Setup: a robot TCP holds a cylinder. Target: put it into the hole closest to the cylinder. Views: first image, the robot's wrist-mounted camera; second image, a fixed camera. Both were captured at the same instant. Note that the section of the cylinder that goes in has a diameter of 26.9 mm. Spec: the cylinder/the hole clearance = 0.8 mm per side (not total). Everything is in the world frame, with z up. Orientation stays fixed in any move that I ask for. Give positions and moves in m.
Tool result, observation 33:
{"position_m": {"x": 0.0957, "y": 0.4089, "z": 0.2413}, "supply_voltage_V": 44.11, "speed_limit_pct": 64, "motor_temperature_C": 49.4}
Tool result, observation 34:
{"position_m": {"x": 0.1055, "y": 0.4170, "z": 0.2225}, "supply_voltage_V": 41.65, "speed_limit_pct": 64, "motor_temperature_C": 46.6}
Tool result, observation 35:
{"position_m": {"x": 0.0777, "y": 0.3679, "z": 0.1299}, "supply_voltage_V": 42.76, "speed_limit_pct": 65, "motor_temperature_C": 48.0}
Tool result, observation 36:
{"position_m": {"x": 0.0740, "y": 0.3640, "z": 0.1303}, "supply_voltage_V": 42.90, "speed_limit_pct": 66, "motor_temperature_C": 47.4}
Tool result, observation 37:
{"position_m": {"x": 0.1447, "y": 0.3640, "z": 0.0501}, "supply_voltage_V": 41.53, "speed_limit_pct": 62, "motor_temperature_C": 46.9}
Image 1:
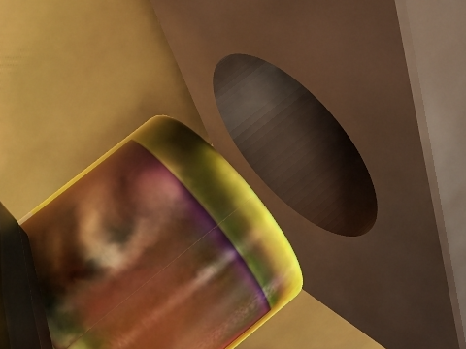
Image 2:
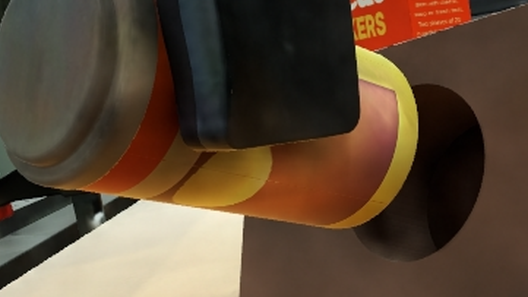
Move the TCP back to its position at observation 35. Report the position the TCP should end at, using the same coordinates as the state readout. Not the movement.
{"x": 0.0777, "y": 0.3679, "z": 0.1299}
